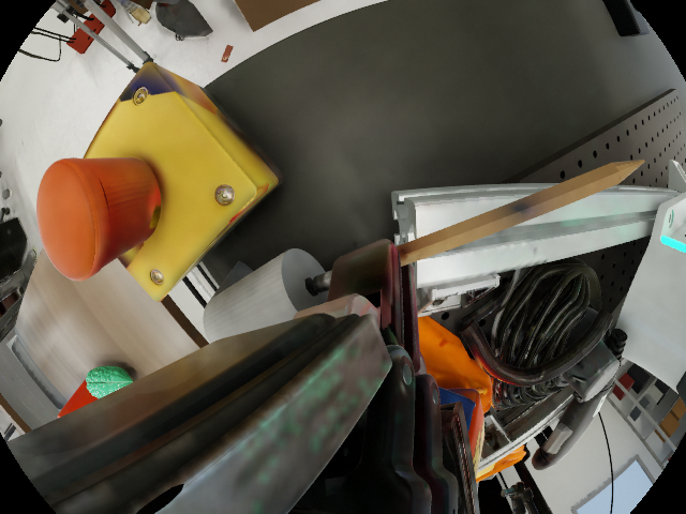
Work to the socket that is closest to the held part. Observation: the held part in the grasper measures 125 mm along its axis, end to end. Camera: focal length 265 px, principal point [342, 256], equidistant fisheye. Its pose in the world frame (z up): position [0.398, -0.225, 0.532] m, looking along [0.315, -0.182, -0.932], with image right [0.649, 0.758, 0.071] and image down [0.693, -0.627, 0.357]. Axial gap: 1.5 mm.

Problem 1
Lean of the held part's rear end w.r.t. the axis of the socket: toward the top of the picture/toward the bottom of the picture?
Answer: Down
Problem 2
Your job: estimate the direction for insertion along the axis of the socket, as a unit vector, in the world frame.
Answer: [-0.11, -0.96, -0.25]
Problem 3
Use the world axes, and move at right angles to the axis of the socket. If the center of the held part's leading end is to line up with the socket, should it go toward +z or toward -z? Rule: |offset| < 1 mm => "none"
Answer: +z
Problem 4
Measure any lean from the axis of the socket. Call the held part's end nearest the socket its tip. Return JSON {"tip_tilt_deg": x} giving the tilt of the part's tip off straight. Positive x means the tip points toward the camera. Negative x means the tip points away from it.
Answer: {"tip_tilt_deg": -7}
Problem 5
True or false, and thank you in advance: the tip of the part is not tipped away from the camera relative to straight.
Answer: False
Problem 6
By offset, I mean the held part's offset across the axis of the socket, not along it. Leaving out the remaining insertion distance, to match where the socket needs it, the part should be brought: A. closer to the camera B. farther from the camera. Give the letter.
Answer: A
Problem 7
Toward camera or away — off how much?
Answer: 1.9 mm away from the camera.
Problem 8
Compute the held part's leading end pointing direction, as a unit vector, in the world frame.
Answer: [-0.15, -0.91, -0.39]
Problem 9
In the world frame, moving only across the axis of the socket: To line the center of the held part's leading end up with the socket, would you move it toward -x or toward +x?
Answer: -x
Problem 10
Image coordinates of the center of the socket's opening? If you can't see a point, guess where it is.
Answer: [311, 286]
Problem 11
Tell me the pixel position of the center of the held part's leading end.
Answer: [317, 285]
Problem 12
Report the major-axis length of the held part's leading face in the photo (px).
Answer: 18
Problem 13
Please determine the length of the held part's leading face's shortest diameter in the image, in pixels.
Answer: 11
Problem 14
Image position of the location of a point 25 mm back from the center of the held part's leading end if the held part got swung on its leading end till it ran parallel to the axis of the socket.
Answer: [374, 256]
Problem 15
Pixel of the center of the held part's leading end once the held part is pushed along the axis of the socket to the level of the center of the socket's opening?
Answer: [314, 286]
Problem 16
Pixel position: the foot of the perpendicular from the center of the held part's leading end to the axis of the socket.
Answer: [314, 285]
